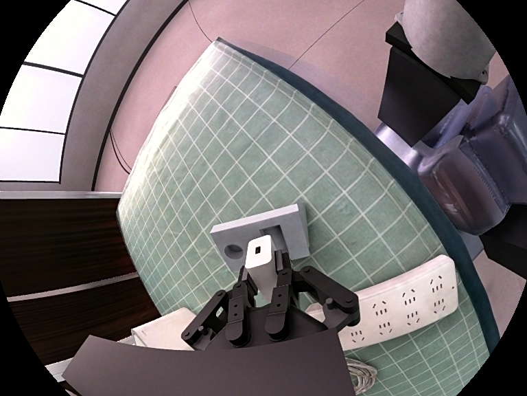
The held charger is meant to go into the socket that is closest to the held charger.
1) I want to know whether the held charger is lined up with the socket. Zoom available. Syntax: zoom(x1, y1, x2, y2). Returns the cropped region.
zoom(210, 220, 310, 320)
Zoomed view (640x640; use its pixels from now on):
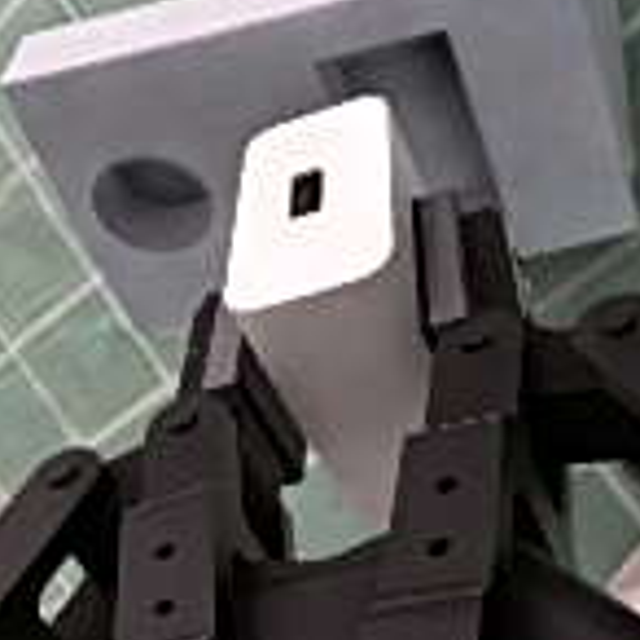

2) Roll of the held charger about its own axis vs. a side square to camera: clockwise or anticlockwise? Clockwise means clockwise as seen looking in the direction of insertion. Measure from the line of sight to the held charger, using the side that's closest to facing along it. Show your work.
Across its leading end, its midline runs from [311, 239] to [424, 203]
Square to the camera, that would run from [306, 222] to [428, 220]
So it's rolled about 20° anticlockwise
=> anticlockwise

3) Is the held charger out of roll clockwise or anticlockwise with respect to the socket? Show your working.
Across its leading end, its midline runs from [311, 239] to [424, 203]
Matched to the socket, that would run from [310, 236] to [426, 206]
So it's rolled about 4° anticlockwise
=> anticlockwise

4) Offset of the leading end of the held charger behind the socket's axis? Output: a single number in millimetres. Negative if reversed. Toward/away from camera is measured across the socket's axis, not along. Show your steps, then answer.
Leading end at [367, 221], socket at [416, 147]
Gap along the axis ≈ 24.1 mm
Pushed straight in, it lands at [371, 143]
Its miss has a component of 3.6 px toward the viewer
Scale that way ≈ 4.06 px/mm
Offset = 3.6 / 4.06 = 0.9 mm
=> -0.9

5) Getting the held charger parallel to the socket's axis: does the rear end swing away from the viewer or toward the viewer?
away

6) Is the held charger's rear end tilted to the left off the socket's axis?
no

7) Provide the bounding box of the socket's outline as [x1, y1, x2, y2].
[313, 28, 510, 252]

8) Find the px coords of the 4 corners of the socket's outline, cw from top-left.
[313, 62], [446, 28], [510, 224], [389, 252]

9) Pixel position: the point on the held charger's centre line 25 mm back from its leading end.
[368, 308]

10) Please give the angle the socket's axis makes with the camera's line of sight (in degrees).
37°

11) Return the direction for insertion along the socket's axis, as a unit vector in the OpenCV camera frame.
[0.05, -0.39, 0.92]

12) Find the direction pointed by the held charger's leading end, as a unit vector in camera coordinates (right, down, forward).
[0.01, -0.31, 0.95]

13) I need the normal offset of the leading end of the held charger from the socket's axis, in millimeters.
8.9 mm
